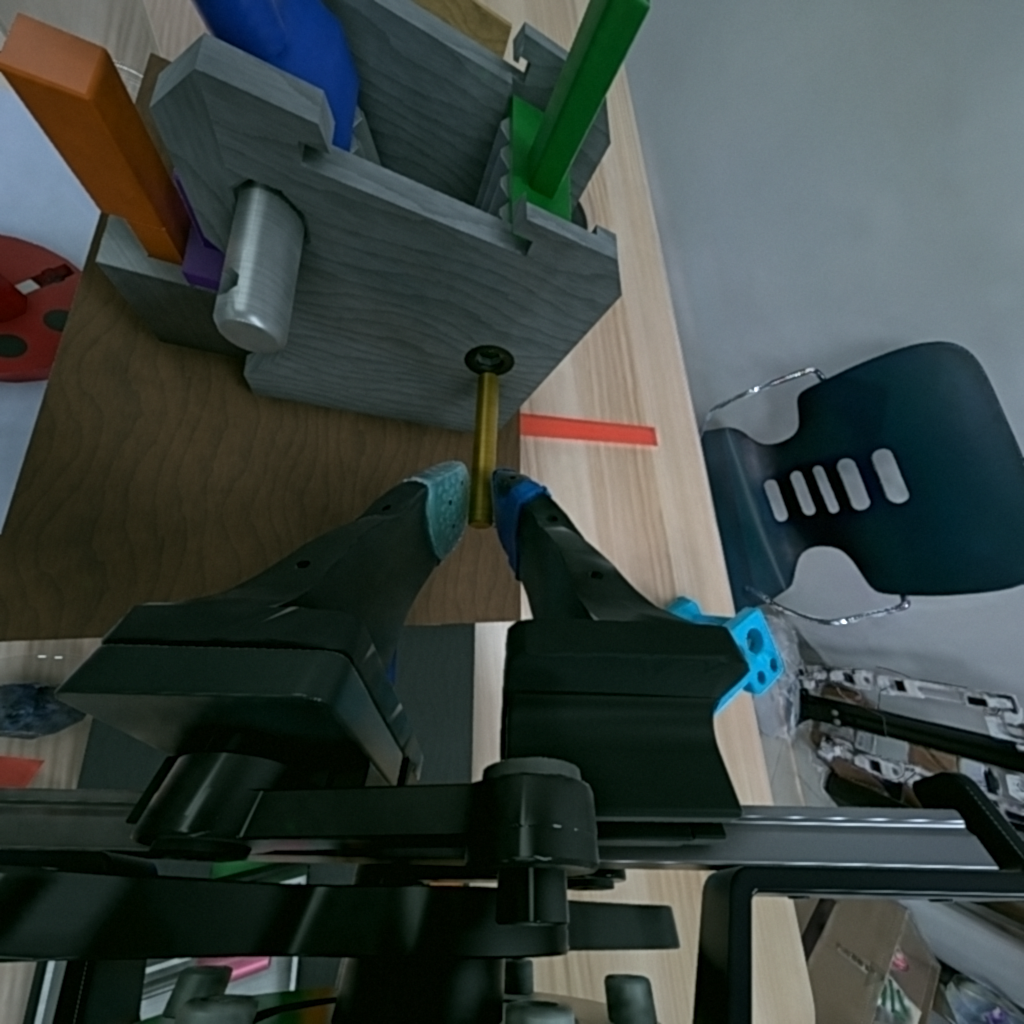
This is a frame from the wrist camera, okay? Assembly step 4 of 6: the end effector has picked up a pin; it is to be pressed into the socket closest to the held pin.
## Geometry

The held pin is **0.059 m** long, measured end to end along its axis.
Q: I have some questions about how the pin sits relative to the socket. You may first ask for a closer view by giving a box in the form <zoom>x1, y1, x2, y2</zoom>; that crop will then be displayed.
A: <zoom>420, 350, 560, 490</zoom>
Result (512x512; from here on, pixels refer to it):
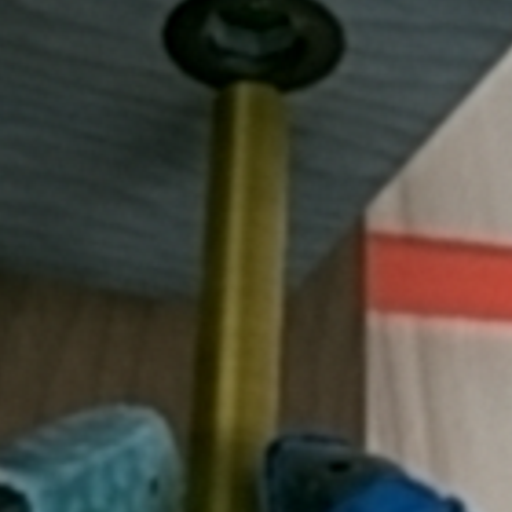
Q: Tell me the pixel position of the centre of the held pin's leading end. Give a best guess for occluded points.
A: (250, 106)
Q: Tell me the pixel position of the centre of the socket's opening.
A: (254, 41)
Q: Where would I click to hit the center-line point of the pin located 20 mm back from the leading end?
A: (241, 266)
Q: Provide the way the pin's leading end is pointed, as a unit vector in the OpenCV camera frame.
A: [0.02, -0.93, 0.37]
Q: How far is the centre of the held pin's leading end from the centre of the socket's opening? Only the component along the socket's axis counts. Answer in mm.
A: 1.1 mm
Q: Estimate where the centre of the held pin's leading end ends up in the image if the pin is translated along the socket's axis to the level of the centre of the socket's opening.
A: (251, 97)
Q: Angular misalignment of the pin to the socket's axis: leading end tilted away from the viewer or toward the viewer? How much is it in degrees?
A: 10° away
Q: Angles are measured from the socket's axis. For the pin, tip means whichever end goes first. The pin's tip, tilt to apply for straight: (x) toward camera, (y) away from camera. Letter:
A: x
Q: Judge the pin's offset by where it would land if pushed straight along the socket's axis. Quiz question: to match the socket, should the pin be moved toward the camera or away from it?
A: Toward it
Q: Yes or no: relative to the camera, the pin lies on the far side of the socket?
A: Yes
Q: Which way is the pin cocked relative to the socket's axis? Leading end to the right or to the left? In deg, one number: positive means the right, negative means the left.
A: +1
